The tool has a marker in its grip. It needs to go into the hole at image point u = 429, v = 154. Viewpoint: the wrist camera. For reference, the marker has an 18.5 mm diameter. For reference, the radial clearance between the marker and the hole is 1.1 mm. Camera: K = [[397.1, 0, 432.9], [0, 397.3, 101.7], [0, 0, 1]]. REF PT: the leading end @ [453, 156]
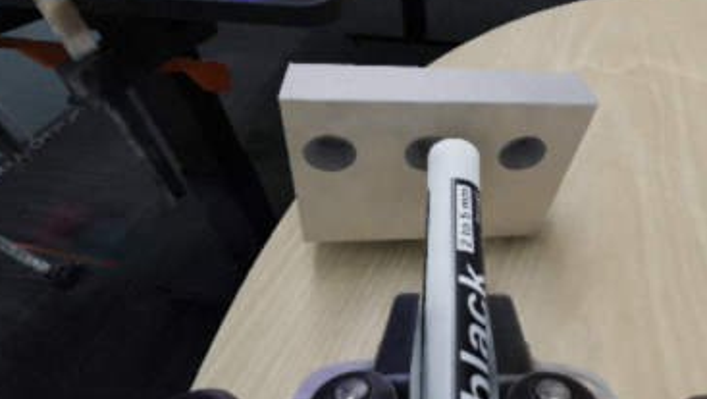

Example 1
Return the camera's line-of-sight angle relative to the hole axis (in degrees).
47 degrees
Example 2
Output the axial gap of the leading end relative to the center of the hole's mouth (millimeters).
12.9 mm
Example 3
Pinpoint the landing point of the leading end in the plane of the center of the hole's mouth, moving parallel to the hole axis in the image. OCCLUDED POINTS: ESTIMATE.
[449, 131]
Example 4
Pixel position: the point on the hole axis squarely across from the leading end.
[432, 178]
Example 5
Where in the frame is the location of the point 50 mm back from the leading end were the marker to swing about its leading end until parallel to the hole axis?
[479, 291]
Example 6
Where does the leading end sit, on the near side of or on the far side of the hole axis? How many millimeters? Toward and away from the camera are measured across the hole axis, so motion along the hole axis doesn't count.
near side, 10.9 mm
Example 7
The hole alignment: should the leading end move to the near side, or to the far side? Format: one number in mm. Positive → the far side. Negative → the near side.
10.9
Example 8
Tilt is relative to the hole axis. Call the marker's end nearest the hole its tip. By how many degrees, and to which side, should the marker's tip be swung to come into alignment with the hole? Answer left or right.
8 degrees, left
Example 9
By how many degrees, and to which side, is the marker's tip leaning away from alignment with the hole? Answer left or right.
8 degrees, right
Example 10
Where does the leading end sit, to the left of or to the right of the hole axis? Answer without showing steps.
right
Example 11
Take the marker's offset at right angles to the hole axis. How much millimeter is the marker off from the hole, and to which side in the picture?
9.1 mm to the right
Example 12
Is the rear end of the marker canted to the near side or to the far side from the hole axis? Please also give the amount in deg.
near side, 1 degree
